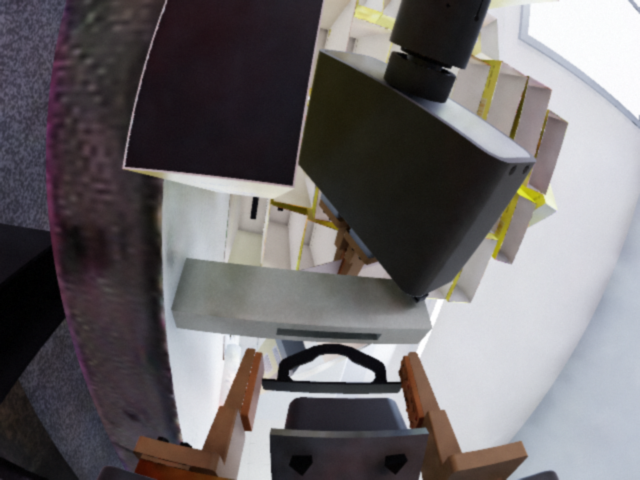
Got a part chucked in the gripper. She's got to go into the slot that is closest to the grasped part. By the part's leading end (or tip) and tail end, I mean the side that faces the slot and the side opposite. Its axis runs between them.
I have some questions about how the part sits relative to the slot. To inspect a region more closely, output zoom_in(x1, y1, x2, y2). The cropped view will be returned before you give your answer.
zoom_in(200, 200, 420, 420)
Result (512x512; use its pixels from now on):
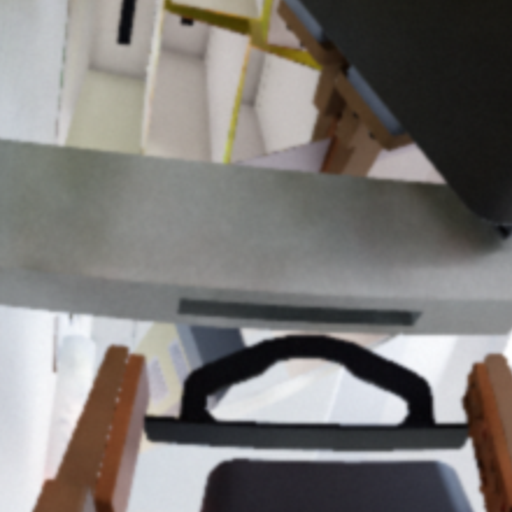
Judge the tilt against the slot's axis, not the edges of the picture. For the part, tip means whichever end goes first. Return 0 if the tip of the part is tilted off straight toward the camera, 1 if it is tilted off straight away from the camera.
1
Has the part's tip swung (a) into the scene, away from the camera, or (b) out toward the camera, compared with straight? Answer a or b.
a
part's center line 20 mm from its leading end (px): [307, 419]
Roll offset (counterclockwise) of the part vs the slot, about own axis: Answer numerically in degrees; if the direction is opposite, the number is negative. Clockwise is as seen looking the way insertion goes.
11
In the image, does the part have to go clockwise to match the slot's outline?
Yes.
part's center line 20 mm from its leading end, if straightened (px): [316, 424]
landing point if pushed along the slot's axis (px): [305, 301]
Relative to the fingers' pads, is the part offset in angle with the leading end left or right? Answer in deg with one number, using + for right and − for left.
0
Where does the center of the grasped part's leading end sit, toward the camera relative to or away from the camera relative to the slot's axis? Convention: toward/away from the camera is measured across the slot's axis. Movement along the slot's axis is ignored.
toward
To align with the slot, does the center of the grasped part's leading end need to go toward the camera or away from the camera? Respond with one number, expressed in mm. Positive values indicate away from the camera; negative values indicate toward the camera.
6.0
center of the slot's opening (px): [303, 314]
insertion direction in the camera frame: [-0.05, -0.70, 0.71]
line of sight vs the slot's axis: 62°
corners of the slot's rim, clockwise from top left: [180, 298], [423, 311], [413, 325], [177, 314]
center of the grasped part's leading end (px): [308, 336]
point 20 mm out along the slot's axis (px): [309, 395]
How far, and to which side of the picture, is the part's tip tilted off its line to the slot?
4° to the right
